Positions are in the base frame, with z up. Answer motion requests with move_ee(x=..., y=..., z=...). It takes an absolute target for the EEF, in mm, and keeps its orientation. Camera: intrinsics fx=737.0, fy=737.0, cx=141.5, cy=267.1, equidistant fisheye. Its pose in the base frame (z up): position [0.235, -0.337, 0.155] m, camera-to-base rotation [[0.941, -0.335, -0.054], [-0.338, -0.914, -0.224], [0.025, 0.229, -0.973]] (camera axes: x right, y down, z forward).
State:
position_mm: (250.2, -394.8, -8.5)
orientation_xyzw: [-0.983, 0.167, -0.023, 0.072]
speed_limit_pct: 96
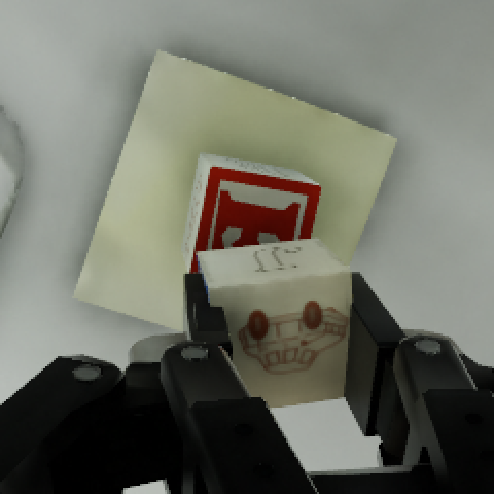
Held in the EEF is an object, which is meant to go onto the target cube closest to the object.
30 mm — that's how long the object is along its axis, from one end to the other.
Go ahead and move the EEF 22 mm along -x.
move_ee(x=228.2, y=-394.8, z=-8.5)
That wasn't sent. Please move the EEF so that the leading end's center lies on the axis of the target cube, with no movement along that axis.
move_ee(x=254.9, y=-379.4, z=-8.5)
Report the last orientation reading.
[-0.983, 0.167, -0.023, 0.072]
